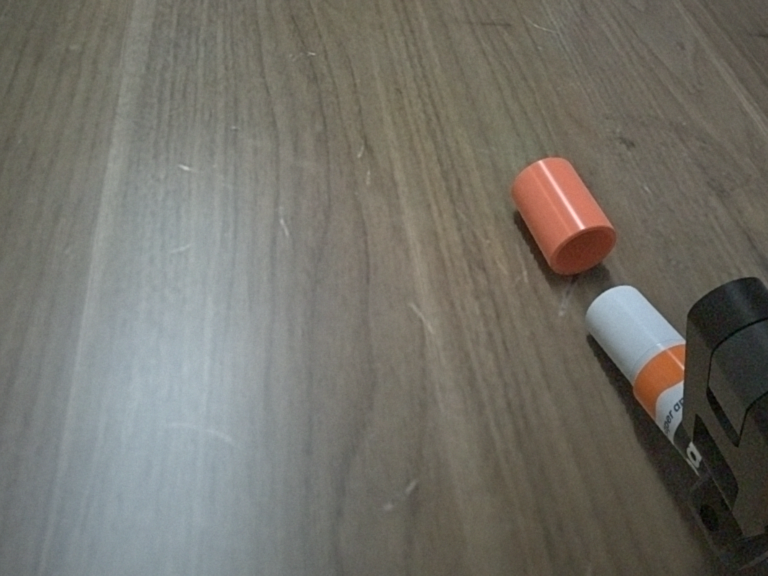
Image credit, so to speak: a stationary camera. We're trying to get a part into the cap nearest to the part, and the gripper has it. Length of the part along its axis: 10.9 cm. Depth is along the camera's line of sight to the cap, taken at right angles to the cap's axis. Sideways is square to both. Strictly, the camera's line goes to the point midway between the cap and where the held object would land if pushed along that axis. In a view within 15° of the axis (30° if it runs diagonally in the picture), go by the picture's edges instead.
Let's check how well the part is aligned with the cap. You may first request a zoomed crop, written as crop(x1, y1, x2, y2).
crop(440, 140, 740, 440)
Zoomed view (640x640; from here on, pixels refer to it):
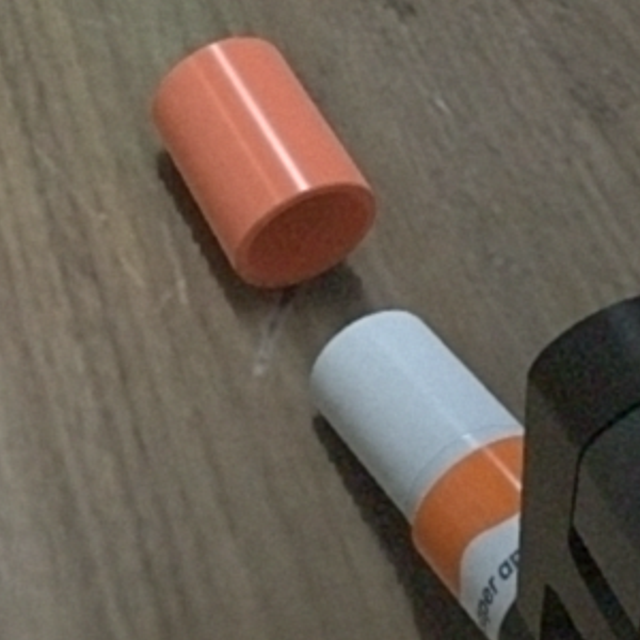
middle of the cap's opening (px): x=306, y=237
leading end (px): x=368, y=363
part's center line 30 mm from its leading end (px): x=480, y=490
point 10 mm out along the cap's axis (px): x=335, y=283
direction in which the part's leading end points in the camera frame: [-0.30, -0.58, 0.76]
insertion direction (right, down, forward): [-0.30, -0.76, 0.58]
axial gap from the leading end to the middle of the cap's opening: 23.5 mm
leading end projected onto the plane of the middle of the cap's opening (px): x=300, y=253
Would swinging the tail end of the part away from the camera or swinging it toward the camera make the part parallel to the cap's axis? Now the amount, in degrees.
away, 12 degrees
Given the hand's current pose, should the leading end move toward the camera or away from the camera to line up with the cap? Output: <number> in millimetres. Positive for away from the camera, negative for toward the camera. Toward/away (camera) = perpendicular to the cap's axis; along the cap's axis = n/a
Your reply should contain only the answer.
-3.3
